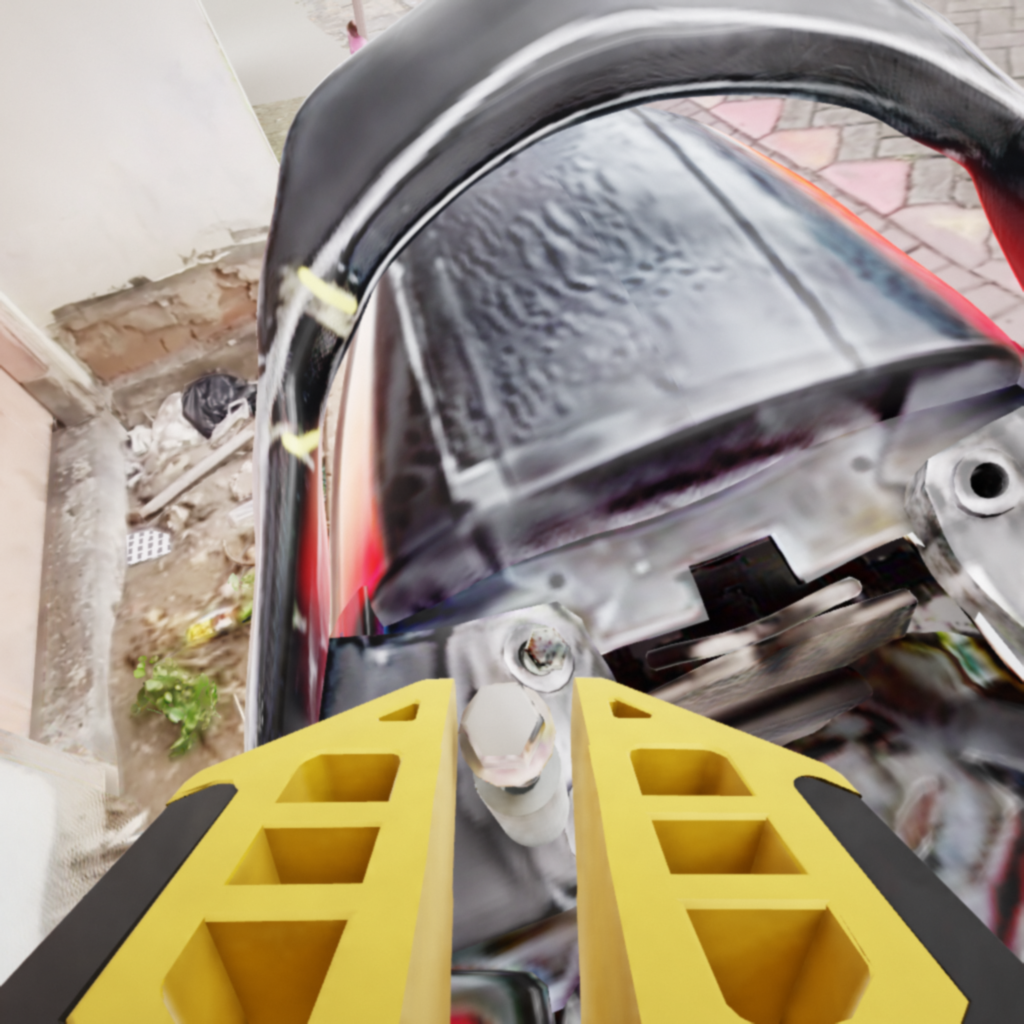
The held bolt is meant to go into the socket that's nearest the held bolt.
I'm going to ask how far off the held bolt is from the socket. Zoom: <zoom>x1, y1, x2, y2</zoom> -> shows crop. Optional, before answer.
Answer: <zoom>460, 670, 600, 810</zoom>
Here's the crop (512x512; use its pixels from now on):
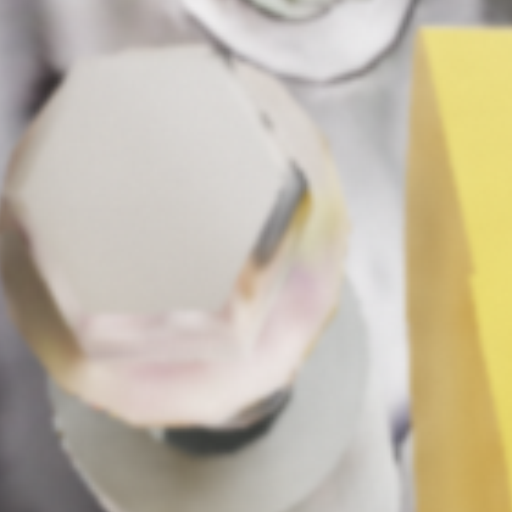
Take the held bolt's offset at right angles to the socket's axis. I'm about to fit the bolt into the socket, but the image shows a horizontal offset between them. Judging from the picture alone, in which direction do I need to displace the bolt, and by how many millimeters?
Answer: Left, 1.1 mm.
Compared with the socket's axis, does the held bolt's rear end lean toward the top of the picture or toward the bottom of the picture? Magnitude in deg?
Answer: 2.9 deg down
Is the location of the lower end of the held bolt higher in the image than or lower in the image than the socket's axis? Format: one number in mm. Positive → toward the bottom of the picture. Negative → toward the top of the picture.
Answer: 0.1
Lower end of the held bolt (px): (226, 348)
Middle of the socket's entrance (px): (207, 357)
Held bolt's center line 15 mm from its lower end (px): (193, 274)
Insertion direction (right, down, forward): [0.11, 0.58, 0.81]
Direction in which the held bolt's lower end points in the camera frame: [0.10, 0.53, 0.84]
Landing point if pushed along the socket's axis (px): (230, 359)
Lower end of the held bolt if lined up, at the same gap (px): (203, 346)
